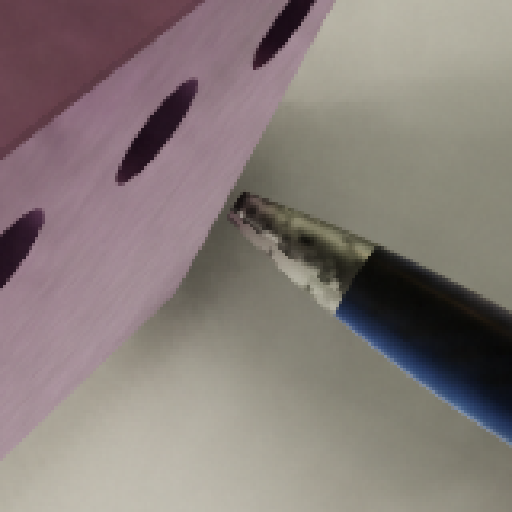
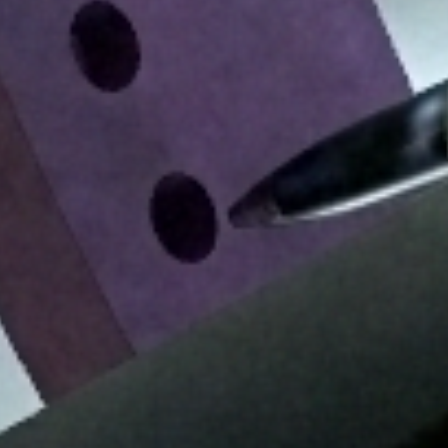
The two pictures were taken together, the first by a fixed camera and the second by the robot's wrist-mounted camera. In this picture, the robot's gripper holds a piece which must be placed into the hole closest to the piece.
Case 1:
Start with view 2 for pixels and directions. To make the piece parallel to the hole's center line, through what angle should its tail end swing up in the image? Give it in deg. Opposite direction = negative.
-3.2

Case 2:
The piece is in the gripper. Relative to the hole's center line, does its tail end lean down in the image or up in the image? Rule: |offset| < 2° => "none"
up

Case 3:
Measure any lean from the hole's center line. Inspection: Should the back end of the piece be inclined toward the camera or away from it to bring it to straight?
The back end should be inclined 5.6° away from the camera.

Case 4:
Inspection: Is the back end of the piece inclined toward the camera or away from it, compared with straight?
The back end is inclined 5.6° toward the camera.

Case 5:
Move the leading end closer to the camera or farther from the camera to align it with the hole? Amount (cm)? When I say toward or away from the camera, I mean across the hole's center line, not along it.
farther, 0.02 cm
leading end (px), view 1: (236, 205)
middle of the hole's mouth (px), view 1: (157, 132)
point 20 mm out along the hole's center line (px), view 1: (308, 253)
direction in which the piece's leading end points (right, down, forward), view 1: [-0.84, -0.54, 0.07]
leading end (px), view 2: (236, 216)
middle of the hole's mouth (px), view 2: (184, 217)
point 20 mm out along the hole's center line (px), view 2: (273, 190)
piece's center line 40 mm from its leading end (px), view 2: (418, 143)
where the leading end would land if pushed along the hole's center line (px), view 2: (187, 231)
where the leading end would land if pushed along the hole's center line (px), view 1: (149, 135)

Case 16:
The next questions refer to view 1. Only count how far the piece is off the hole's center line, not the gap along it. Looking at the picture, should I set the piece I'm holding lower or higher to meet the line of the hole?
higher

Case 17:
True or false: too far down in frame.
True
